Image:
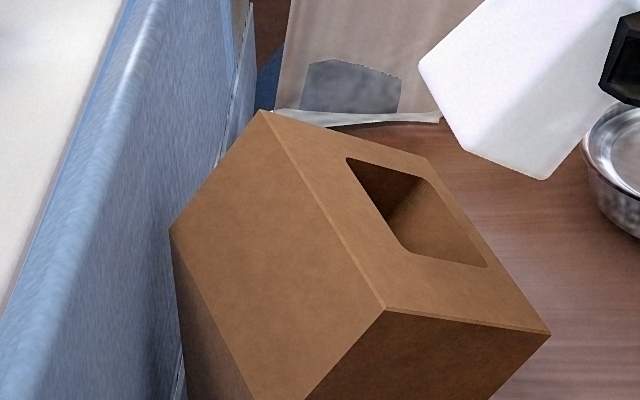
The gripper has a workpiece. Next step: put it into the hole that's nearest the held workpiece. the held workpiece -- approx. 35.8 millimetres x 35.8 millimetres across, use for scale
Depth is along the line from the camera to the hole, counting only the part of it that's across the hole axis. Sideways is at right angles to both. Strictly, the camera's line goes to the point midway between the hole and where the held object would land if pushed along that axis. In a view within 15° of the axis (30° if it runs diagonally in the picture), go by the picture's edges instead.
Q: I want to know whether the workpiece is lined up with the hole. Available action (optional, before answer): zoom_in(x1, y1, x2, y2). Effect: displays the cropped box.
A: zoom_in(250, 0, 640, 390)
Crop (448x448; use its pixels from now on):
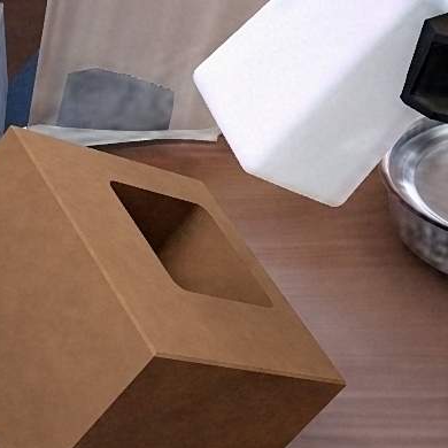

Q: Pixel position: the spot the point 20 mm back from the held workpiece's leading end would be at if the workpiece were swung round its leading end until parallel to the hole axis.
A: [315, 82]

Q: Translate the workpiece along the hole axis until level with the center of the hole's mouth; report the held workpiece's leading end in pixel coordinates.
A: [188, 229]

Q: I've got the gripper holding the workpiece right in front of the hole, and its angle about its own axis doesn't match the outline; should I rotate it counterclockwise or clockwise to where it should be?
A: Rotate it 6.1° counterclockwise.

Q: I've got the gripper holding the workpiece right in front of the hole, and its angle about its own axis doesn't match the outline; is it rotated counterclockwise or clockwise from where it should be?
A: It's rotated 6.1° clockwise from where it should be.

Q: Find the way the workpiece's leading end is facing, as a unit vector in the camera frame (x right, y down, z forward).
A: [-0.61, 0.66, 0.44]

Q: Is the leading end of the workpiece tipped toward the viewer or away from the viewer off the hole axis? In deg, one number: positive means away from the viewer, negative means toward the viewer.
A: 1.9

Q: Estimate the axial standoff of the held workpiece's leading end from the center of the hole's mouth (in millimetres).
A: 28.9

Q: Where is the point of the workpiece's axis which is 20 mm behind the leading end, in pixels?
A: [318, 86]

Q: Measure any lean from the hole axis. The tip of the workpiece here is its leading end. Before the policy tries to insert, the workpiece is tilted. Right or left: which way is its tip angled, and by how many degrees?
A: Left, 3.0 degrees

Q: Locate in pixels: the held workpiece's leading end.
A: [261, 144]

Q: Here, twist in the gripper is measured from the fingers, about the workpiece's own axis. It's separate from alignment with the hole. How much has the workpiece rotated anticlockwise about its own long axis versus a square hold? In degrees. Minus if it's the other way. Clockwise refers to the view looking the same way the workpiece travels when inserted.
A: -4.7

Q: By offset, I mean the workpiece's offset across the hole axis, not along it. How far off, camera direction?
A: 6.0 mm too far from the camera.

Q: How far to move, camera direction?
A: 6.0 mm toward the camera.

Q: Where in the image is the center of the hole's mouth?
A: [192, 244]
